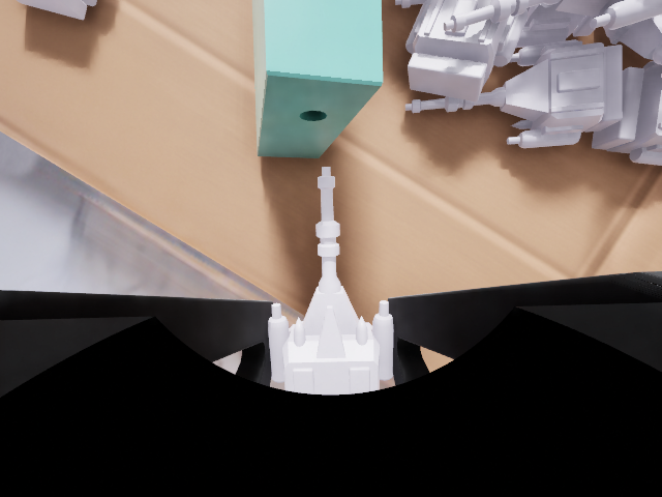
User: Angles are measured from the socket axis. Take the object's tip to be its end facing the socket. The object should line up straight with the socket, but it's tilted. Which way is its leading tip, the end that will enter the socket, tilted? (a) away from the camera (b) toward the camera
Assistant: b
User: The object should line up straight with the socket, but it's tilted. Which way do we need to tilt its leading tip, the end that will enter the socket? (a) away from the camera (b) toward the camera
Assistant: a
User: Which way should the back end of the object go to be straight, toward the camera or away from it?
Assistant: Toward the camera, by 11°.
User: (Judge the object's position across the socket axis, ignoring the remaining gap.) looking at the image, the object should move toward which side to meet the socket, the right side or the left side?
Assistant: the left side
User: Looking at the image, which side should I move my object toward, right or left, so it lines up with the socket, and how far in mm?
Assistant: Left, 2.8 mm
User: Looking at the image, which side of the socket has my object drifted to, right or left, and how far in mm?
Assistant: Right, 2.8 mm
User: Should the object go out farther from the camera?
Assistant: No
